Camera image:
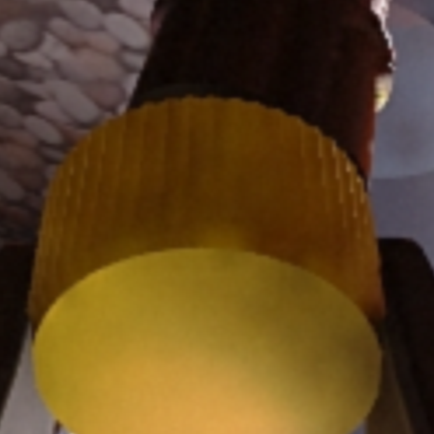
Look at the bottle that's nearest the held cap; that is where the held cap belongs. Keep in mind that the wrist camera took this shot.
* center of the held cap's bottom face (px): [207, 219]
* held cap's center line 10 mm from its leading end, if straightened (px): [178, 331]
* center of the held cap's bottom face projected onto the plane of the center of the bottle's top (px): [221, 167]
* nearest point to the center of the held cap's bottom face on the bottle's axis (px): [227, 217]

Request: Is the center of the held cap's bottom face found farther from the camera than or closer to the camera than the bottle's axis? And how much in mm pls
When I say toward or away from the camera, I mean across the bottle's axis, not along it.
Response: farther, 1.6 mm

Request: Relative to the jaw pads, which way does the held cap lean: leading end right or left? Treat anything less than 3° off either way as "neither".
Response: neither

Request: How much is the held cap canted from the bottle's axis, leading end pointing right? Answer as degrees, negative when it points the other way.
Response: -12.7

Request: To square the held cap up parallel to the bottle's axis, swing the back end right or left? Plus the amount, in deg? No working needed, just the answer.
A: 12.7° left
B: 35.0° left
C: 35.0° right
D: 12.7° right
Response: A

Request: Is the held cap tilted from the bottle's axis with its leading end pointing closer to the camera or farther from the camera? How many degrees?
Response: farther, 13.6°
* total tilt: 18.5°
